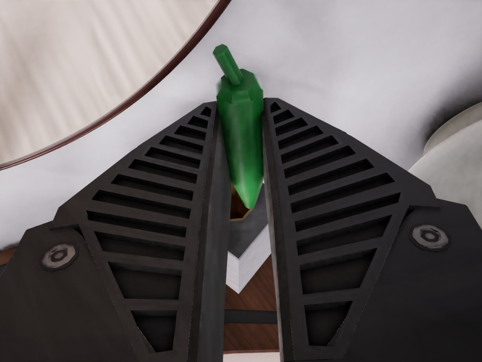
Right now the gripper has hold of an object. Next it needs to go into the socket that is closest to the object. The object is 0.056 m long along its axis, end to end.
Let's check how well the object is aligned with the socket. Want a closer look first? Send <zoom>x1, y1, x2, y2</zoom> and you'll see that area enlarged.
<zoom>180, 130, 340, 290</zoom>
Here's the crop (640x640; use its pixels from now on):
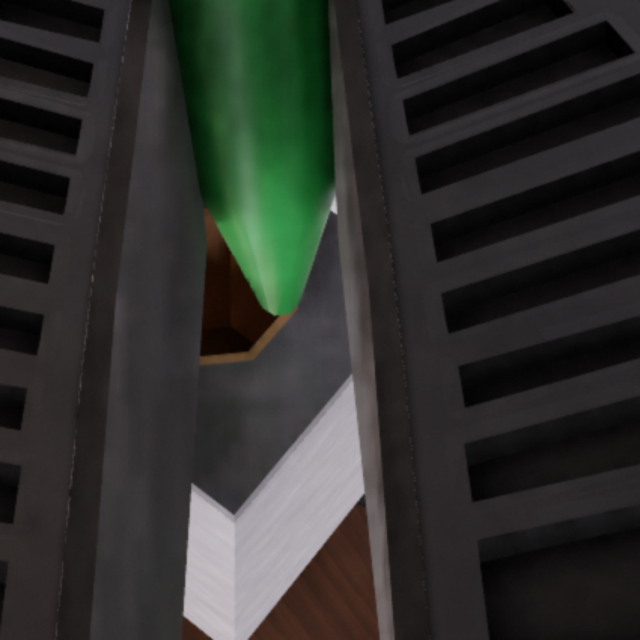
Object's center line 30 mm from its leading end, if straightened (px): (292, 72)
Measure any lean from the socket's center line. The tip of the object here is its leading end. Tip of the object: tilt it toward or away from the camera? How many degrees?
Away, 6°
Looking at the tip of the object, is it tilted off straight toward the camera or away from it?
Toward
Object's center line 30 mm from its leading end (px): (254, 32)
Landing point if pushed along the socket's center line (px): (279, 323)
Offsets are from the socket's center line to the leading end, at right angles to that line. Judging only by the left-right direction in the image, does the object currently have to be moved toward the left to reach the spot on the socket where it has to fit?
Yes
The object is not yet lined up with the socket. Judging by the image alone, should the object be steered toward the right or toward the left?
Toward the left
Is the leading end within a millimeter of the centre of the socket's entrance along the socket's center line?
No
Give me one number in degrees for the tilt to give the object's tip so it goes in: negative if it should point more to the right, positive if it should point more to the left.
+4°
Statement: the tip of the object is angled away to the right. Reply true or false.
true
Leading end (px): (280, 300)
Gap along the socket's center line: 4 mm
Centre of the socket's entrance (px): (206, 284)
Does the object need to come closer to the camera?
No.
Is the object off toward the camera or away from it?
toward
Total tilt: 8 degrees
